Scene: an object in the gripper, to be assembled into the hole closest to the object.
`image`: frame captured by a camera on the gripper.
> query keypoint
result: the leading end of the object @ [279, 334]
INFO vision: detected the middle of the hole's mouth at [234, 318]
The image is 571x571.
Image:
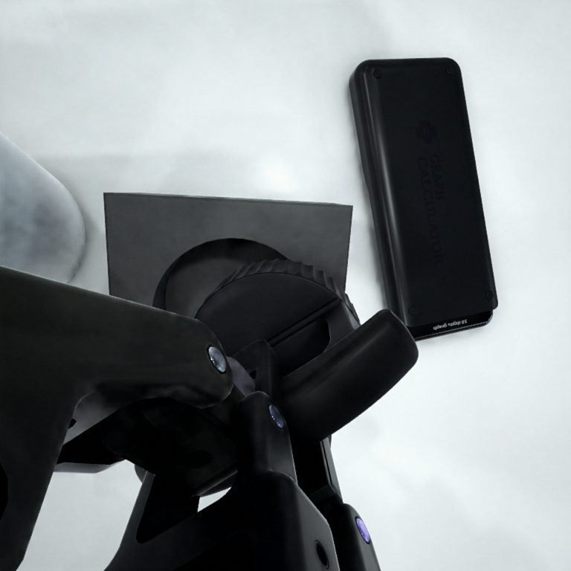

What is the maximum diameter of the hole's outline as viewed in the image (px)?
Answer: 162 px

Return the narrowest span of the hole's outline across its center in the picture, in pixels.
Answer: 153 px

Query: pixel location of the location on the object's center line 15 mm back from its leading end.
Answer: [277, 350]

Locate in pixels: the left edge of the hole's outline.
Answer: [151, 316]

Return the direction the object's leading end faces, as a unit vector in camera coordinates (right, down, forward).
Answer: [0.06, -0.31, 0.95]

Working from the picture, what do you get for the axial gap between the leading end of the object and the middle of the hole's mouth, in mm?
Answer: 8.8 mm

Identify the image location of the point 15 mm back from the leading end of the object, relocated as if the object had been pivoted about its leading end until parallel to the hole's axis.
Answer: [281, 348]

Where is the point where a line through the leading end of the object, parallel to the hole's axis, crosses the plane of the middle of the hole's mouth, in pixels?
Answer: [278, 327]

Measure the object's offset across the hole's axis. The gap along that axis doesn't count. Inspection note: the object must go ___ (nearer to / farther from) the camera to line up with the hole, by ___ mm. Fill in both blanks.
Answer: Nearer to, 3.7 mm

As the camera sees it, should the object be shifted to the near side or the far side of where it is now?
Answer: the near side

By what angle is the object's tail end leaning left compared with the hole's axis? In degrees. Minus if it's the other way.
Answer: +7.1

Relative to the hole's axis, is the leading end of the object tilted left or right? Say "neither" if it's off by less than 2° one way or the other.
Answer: Right

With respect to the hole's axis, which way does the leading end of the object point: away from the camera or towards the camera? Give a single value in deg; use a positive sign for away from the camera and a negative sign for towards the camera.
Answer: -4.4

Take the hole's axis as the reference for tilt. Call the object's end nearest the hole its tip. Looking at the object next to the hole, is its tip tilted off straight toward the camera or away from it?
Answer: Its tip is tilted off toward the camera.
